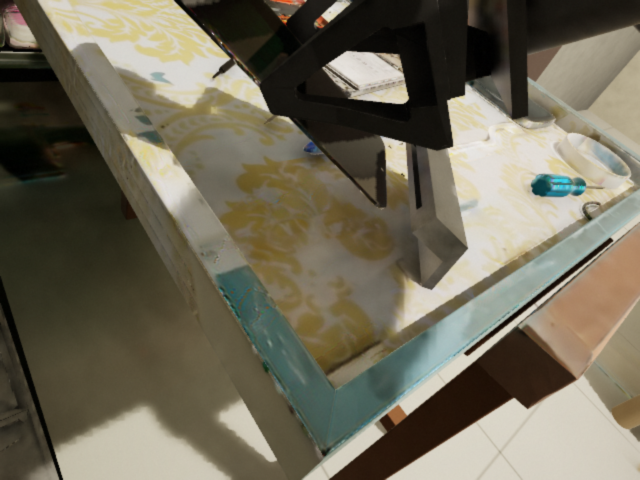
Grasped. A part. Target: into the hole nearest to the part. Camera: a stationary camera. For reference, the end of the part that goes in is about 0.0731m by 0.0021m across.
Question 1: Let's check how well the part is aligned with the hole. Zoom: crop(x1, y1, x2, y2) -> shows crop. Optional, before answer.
crop(70, 0, 440, 370)
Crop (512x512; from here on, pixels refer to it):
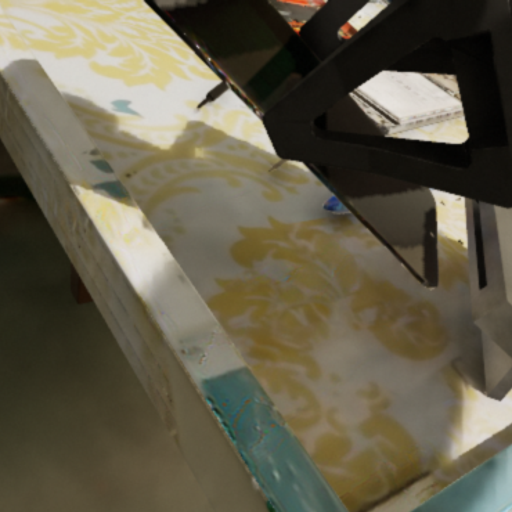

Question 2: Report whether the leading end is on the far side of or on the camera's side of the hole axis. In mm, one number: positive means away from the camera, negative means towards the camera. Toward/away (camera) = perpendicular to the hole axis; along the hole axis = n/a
-9.0

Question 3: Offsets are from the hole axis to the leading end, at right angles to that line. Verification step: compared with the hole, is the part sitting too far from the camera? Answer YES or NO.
NO

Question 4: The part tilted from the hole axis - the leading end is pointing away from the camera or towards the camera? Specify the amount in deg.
3° away

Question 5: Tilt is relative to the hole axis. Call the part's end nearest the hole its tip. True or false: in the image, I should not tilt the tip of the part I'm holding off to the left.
True

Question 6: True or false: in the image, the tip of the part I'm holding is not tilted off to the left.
False

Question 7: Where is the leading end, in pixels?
(436, 242)

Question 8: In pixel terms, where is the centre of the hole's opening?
(478, 236)

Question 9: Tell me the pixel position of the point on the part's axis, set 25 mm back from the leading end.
(400, 202)

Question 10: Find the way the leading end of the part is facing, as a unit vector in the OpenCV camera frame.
[0.66, 0.58, 0.47]

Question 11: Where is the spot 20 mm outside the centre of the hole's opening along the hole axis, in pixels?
(450, 206)

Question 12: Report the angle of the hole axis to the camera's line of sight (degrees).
62

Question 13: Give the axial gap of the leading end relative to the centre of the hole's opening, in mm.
16.8

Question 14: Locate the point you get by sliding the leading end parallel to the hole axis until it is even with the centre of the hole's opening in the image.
(460, 266)

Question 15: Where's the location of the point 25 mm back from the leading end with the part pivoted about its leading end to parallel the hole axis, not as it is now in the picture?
(397, 204)

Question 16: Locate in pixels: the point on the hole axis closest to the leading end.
(454, 211)
